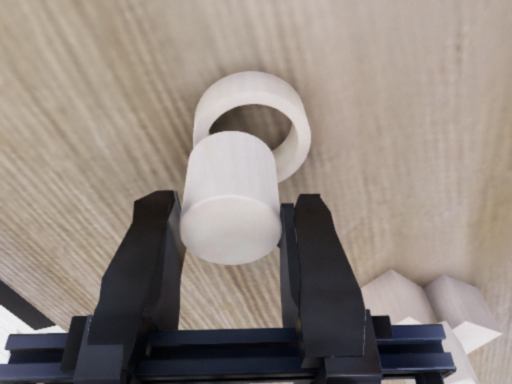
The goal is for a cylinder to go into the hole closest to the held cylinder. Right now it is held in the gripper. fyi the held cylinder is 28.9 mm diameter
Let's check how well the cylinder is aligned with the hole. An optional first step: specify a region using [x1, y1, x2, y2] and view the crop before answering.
[90, 40, 350, 300]
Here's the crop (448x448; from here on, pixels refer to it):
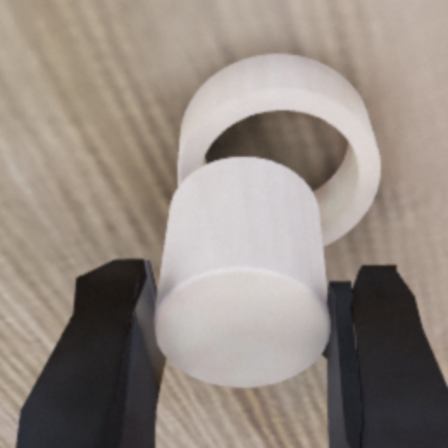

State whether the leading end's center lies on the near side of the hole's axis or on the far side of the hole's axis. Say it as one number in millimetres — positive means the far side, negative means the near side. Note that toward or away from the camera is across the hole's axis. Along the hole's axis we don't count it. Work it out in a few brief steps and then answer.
Leading end at [244, 218], hole at [280, 181]
Gap along the axis ≈ 8.7 mm
Pushed straight in, it lands at [243, 192]
Its miss has a component of 8.0 px to the far side
Scale that way ≈ 4.04 px/mm
Offset = 8.0 / 4.04 = 2.0 mm
So: +2.0

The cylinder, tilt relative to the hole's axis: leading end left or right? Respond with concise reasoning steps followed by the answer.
Leading end at [244, 218]
30 mm back along its center line: [242, 334]
If it were straight, that would be at [249, 333]
The difference has a component of 6.6 px left
At about 6.17 px/mm, that's 6.6 / 6.17 = 1.1 mm
Its back end leans asin(1.1 / 30) = 2° that way, so its leading end points right
So: right
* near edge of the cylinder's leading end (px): [239, 156]
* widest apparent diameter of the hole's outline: 159 px
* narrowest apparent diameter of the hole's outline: 130 px
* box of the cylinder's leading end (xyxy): [169, 156, 319, 273]
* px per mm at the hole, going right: 5.0
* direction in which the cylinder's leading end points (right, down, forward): [-0.03, -0.67, 0.74]
